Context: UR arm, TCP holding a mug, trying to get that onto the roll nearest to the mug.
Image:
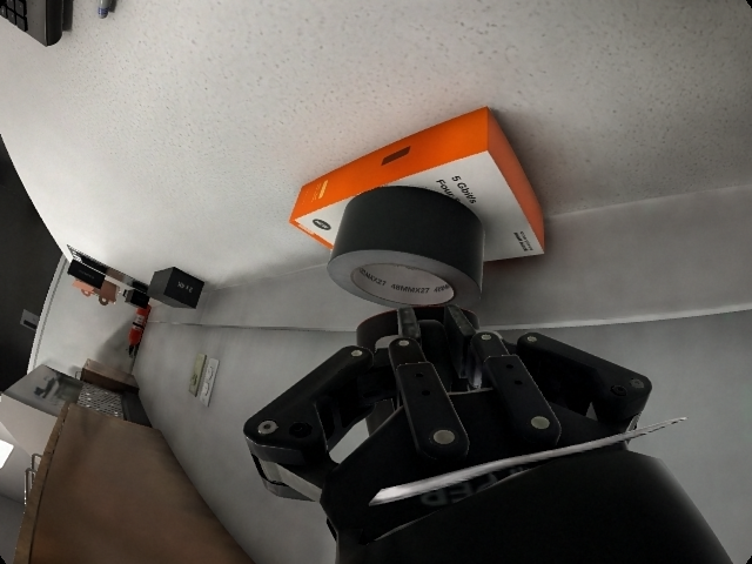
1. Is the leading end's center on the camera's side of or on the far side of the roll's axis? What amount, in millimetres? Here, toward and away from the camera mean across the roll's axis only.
Unclear from this view: probably between 8.0 mm to the camera's side and 3.0 mm to the far side. I'd look again from closer, or from another side.

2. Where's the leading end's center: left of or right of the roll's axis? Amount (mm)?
Right, 16.1 mm

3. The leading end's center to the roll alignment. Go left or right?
Left

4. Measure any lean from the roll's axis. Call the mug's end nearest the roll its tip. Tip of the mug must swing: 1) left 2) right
2

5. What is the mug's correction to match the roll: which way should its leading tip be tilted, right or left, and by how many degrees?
Right, 14 degrees

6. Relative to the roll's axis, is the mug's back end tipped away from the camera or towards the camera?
Towards

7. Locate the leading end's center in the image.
(417, 328)

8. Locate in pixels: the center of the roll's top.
(402, 287)

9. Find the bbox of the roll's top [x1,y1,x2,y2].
[327, 250, 481, 312]

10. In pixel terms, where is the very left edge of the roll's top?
(327, 274)

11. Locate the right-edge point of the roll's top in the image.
(478, 300)

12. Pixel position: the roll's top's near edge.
(405, 252)

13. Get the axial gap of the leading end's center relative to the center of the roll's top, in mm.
29.1 mm

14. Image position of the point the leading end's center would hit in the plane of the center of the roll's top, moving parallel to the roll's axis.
(423, 290)
